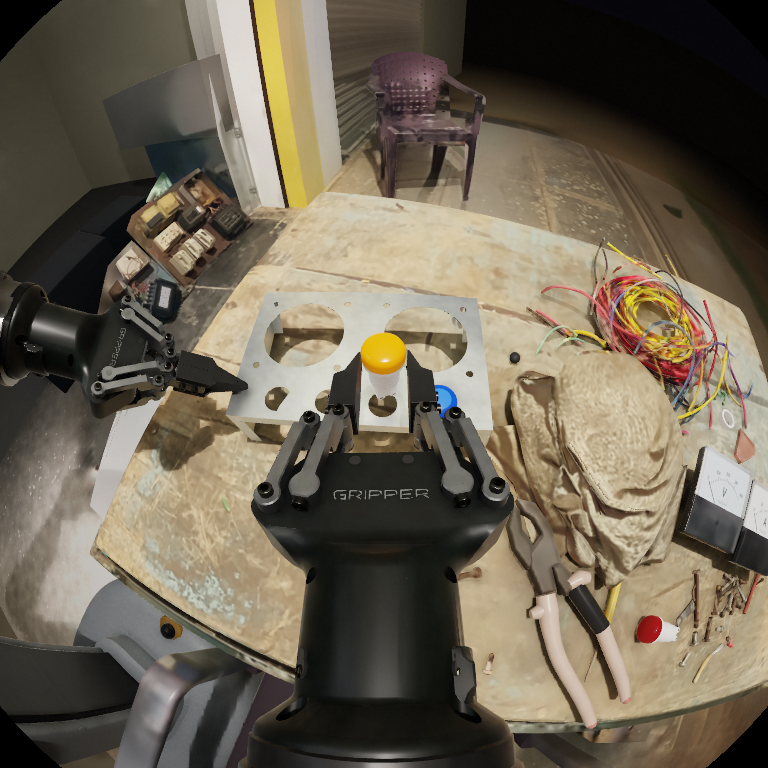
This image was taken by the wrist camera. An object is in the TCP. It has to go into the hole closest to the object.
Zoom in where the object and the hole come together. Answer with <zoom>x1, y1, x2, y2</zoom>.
<zoom>320, 330, 420, 430</zoom>
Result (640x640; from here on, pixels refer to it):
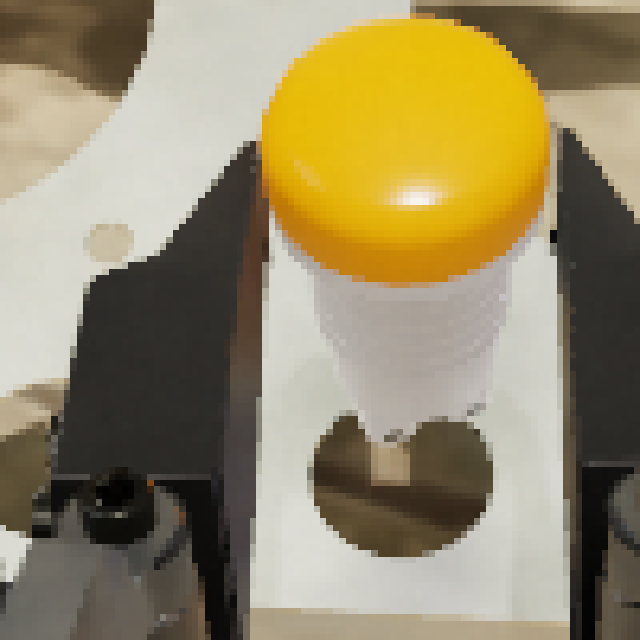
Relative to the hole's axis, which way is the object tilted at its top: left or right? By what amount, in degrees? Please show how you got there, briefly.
Lower end at (415, 395)
50 mm back along its center line: (403, 106)
If it were straight, that would be at (410, 122)
The difference has a component of 5.7 px left
At about 10.94 px/mm, that's 5.7 / 10.94 = 0.5 mm
Its top leans asin(0.5 / 50) = 1° that way, so its lower end points right
Answer: Left, 1°
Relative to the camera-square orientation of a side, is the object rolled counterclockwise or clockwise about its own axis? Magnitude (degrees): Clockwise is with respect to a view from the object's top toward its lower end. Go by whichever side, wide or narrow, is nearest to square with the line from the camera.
Counterclockwise, 18°
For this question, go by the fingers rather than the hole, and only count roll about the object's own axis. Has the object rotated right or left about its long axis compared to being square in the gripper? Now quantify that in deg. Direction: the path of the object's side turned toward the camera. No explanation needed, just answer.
Right, 20°
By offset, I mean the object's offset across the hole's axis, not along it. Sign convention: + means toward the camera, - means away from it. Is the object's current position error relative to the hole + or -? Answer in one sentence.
The error is -.
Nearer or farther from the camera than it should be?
farther
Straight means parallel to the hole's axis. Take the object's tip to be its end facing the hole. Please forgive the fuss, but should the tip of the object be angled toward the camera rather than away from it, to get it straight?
No
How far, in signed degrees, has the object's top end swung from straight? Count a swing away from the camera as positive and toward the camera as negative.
+2°
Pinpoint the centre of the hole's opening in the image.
(402, 474)
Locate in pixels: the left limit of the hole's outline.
(308, 476)
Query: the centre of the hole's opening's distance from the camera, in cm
25.6 cm
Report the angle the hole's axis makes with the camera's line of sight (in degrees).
28°
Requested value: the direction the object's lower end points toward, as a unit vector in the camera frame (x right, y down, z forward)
[0.02, 0.55, 0.84]
